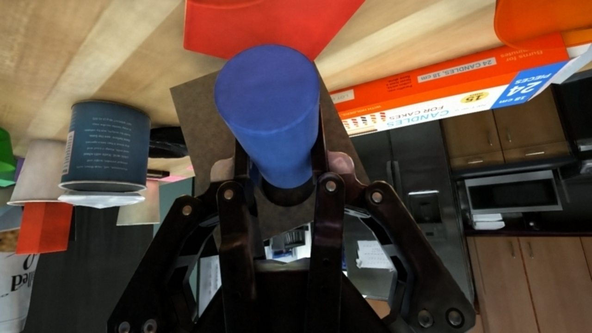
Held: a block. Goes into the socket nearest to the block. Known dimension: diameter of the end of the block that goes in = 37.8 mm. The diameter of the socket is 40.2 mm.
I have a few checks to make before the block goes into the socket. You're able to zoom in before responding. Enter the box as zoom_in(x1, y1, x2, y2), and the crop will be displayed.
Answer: zoom_in(170, 60, 360, 250)
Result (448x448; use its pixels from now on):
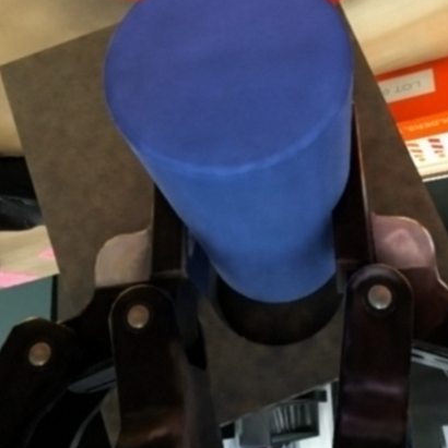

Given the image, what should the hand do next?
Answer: Tilt the block's tail end 6° down in the image, pivoting on its leading end. Shift the block 1.0 mm left and 9.1 mm down in the image. Then guide it straight in.

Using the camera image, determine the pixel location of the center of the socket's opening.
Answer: [275, 273]

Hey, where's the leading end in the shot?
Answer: [277, 236]

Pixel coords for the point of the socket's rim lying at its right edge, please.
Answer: [347, 273]

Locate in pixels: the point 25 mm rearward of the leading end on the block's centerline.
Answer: [266, 199]

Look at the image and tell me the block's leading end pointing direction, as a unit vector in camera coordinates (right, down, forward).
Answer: [0.07, 0.32, 0.95]

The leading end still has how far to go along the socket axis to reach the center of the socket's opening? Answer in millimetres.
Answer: Hard to tell from nearly end-on: probably 0 to 12 mm. A look from the side would help.

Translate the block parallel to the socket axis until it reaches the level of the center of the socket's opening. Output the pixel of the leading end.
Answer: [279, 242]

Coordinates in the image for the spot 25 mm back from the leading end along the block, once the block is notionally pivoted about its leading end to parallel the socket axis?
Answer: [269, 210]
